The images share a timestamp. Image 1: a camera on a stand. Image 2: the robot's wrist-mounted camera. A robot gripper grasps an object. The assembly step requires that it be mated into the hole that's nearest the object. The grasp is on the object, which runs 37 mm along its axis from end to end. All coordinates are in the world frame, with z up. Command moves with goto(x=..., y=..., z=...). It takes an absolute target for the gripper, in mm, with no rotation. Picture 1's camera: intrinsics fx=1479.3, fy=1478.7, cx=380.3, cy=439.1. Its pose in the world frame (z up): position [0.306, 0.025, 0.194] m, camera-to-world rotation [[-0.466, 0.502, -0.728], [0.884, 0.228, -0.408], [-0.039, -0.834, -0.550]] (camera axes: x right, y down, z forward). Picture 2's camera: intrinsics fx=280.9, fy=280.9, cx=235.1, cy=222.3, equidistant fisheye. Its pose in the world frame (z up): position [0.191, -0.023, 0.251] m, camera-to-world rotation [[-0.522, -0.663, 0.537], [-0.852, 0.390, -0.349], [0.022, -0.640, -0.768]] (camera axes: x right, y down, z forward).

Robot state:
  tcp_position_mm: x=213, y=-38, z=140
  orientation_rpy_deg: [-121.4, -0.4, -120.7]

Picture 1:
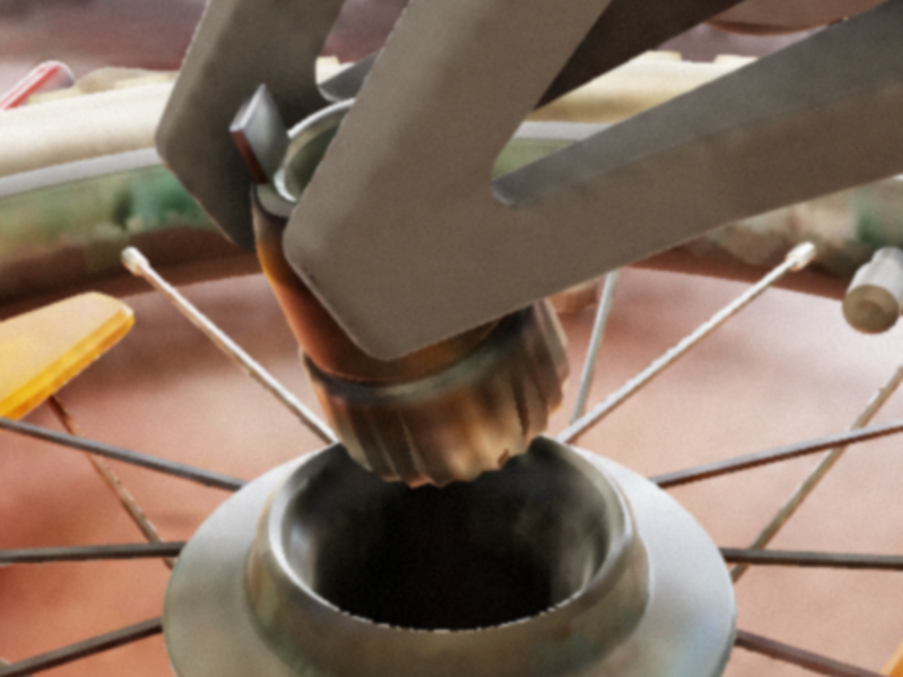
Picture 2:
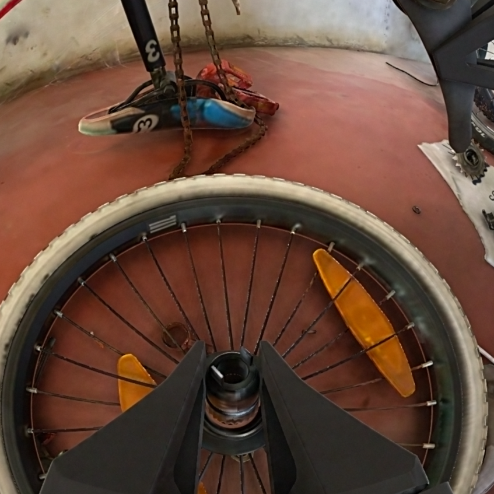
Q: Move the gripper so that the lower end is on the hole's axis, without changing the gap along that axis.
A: goto(x=215, y=-39, z=140)
